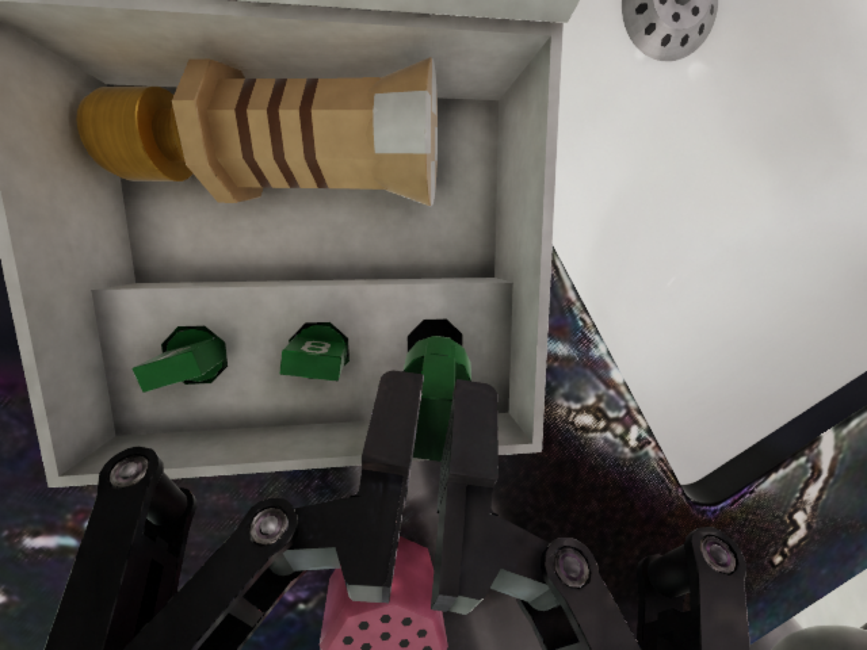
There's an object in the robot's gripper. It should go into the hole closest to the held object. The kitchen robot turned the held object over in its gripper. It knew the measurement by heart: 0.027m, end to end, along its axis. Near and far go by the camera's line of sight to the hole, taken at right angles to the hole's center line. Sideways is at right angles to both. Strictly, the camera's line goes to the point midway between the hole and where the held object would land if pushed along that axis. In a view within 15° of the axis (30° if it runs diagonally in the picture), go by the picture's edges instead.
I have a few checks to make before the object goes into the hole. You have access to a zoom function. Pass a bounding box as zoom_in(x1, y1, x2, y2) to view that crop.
zoom_in(340, 230, 570, 460)
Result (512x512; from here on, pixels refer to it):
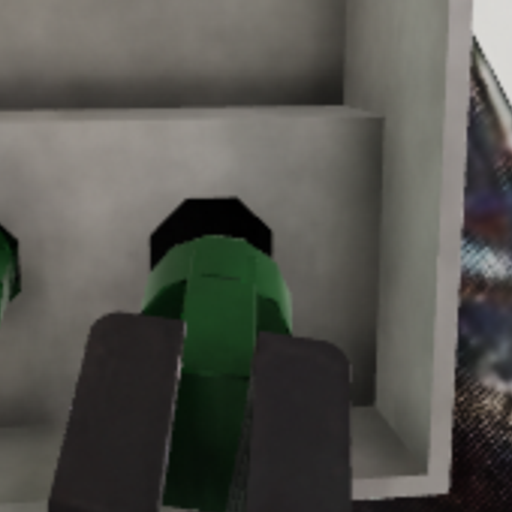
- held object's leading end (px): (218, 290)
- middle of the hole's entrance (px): (211, 259)
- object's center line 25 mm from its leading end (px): (204, 431)
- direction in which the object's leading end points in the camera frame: [0.06, -0.43, 0.90]
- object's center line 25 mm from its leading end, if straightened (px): (257, 368)
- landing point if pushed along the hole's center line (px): (193, 241)
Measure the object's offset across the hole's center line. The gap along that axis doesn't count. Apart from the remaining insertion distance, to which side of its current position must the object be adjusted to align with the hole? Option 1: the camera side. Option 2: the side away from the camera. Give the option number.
2
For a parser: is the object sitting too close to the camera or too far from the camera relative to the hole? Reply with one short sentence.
It is too close to the camera.
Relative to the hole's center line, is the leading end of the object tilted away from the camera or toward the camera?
toward
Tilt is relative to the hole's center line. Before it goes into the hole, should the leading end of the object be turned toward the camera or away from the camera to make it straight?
away
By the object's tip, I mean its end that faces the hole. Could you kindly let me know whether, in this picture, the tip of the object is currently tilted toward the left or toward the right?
The tip is tilted toward the right.
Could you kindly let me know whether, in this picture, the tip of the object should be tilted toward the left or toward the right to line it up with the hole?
The tip should be tilted toward the left.
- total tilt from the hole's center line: 17.9°
